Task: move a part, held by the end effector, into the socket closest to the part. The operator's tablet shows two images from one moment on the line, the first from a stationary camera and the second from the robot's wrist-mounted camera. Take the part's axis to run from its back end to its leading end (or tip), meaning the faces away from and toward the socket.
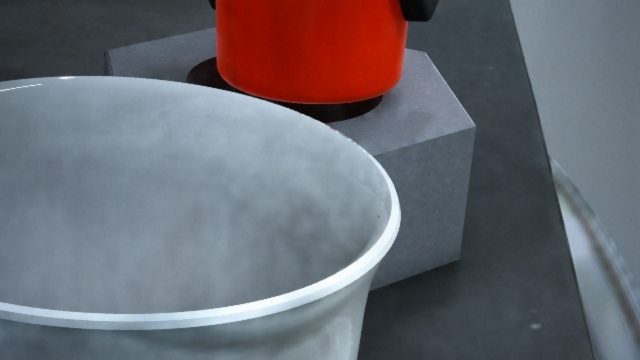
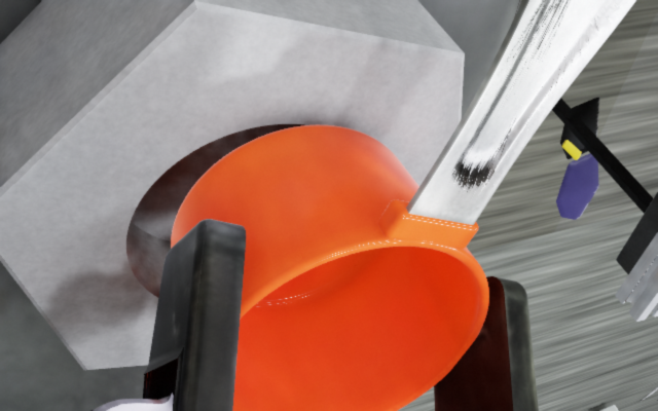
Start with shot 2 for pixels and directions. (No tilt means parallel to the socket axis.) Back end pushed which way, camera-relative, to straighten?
Away from the camera.
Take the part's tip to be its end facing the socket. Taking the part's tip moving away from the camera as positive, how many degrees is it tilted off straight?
4°
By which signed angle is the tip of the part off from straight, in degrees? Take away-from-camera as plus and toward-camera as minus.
+4°
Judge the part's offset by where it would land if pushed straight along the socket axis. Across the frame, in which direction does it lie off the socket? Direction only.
right
